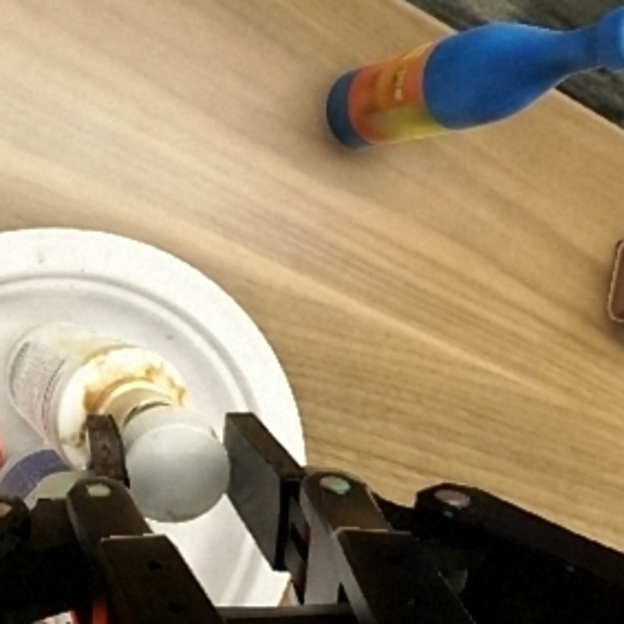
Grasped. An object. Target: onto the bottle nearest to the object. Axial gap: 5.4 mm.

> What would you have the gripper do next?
Swing the object's rear end 13° right and 8° up in the image, pivoting on its leading end. Shift the object 0.7 mm left and 2.9 mm up in the image. Then push it straight on.
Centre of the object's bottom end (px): (166, 454)
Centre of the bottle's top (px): (155, 437)
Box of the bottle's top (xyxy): [116, 398, 192, 477]
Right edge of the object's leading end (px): (219, 455)
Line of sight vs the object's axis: 28°
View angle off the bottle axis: 30°
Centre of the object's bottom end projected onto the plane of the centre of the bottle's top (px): (157, 448)
